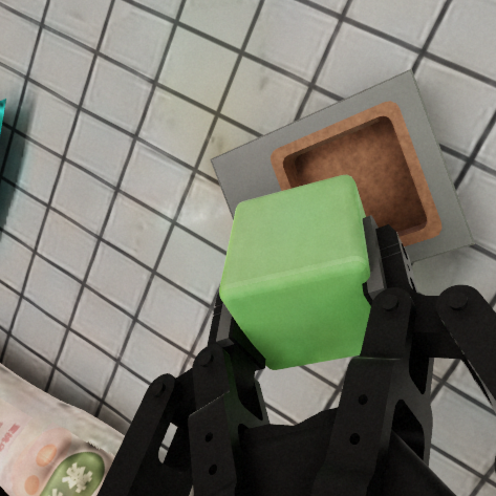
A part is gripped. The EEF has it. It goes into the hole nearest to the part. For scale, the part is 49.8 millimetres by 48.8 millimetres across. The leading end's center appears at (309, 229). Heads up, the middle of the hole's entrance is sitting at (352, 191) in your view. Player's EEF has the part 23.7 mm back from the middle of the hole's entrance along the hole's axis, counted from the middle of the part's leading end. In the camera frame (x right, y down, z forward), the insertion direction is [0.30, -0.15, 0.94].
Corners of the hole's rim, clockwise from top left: (280, 158), (388, 112), (430, 226), (319, 262)
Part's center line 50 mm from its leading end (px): (310, 323)
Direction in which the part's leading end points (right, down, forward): [0.01, -0.63, 0.77]
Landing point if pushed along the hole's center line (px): (323, 221)
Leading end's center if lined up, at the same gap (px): (341, 195)
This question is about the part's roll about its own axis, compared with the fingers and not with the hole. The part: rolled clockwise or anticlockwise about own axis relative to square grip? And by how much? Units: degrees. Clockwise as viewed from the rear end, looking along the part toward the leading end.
Clockwise, 9 deg
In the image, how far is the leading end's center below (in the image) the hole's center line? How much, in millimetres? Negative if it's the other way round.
14.8
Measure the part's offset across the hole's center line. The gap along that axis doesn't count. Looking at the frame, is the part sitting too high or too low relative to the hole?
Too low
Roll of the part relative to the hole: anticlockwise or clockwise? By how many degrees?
Clockwise, 8 deg
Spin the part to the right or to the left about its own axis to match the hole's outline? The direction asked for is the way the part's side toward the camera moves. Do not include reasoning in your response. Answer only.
Left
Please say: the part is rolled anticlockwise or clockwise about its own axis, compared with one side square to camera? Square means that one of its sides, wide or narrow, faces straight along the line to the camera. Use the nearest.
Anticlockwise
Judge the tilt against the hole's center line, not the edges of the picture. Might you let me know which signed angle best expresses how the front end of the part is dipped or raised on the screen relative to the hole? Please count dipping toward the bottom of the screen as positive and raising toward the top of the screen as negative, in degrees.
-31°
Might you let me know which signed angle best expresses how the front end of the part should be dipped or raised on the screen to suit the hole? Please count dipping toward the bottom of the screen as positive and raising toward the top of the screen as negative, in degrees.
+31°
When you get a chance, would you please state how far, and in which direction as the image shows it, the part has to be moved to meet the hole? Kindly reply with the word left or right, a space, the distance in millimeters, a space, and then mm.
right 13.7 mm
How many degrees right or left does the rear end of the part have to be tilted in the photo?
14° left.
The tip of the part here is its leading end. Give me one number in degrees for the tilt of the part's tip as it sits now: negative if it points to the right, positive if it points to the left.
+14°
